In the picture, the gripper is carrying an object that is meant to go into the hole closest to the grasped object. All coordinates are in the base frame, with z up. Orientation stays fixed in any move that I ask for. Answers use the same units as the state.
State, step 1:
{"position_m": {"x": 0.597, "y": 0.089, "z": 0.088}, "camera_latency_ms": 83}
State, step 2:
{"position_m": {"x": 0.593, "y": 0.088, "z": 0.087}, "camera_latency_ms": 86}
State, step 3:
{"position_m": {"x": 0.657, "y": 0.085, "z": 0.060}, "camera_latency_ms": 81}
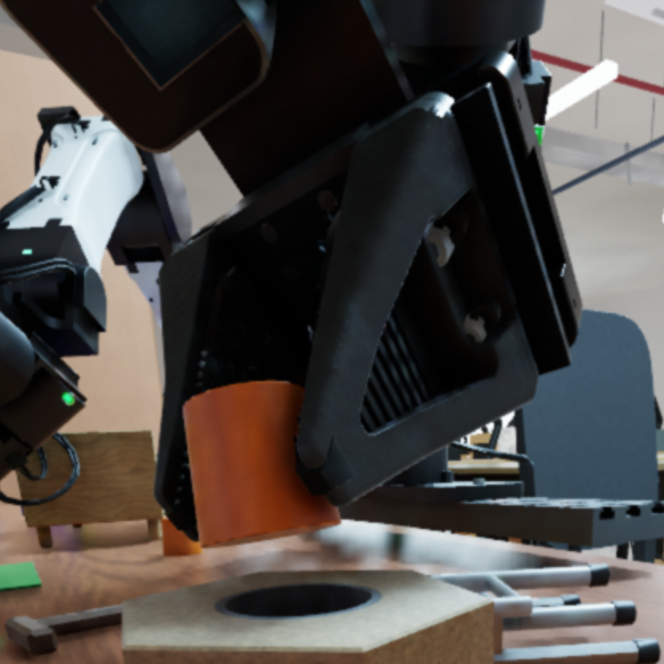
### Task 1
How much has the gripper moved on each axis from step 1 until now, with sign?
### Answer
{"x": 0.060, "y": -0.004, "z": -0.028}
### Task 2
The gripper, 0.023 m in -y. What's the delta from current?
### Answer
{"x": 0.000, "y": -0.023, "z": 0.000}
